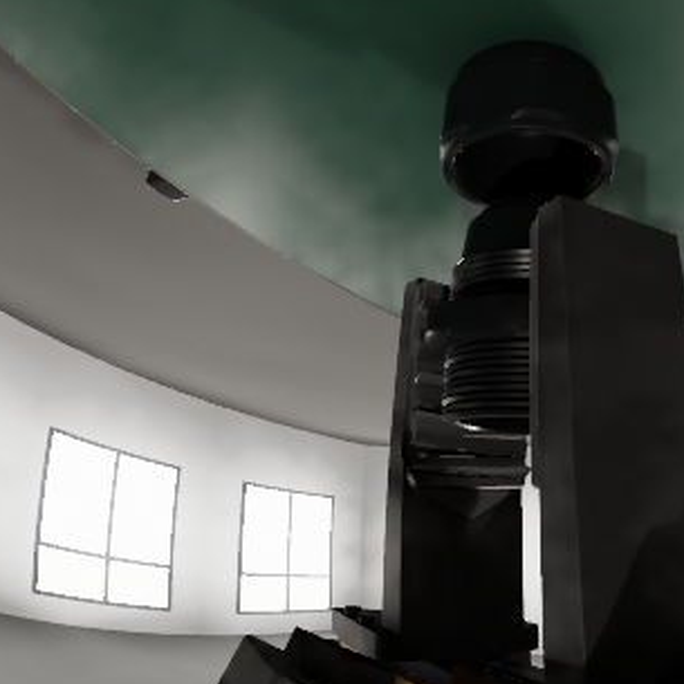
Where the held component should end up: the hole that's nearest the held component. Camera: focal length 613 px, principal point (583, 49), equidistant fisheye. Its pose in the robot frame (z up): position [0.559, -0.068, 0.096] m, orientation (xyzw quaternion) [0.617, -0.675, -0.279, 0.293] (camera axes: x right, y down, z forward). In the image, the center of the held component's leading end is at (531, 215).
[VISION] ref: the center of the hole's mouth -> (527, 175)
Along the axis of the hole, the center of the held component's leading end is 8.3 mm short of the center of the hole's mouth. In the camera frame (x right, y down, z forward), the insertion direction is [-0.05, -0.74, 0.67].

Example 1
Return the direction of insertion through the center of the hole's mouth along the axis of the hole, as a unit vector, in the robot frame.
[0.00, 0.00, -1.00]
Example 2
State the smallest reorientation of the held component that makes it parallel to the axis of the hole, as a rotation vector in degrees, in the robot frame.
[1, 0, 0]
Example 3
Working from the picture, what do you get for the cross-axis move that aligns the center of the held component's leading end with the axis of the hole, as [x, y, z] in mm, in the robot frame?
[3.4, 0.4, 0.0]
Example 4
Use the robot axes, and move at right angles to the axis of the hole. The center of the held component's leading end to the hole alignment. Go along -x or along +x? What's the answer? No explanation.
+x
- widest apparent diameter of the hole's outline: 150 px
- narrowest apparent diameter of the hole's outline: 77 px
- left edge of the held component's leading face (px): (479, 214)
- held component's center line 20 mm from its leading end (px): (530, 302)
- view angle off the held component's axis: 63°
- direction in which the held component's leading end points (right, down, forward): [-0.03, -0.74, 0.67]
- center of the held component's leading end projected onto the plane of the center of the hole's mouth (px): (531, 182)
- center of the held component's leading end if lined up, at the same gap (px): (527, 209)
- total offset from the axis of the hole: 3.4 mm
